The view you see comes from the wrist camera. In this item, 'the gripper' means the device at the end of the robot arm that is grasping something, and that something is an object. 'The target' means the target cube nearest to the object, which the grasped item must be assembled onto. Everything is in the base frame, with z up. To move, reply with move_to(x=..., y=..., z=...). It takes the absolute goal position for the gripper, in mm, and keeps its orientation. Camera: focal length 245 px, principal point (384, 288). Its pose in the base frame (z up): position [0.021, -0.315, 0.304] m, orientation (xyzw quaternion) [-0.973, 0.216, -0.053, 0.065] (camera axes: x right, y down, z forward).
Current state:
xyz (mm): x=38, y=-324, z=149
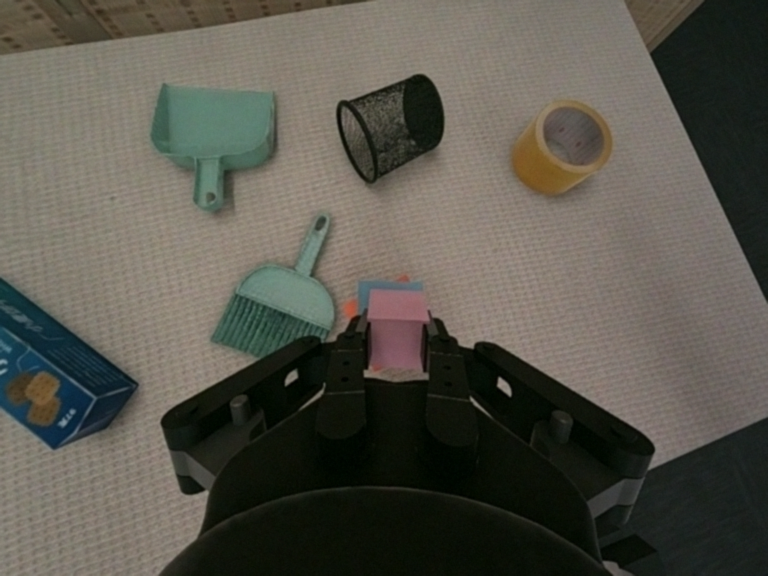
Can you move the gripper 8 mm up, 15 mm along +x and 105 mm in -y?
move_to(x=53, y=-429, z=157)
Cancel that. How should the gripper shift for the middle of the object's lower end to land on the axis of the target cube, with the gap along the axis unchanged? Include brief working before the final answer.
Now at x=38, y=-324, z=149
Move by x=-3, y=1, z=0
x: 38 - 3 = 35
y: -324 + 1 = -323
z: 149 + 0 = 149
=> move_to(x=35, y=-323, z=149)
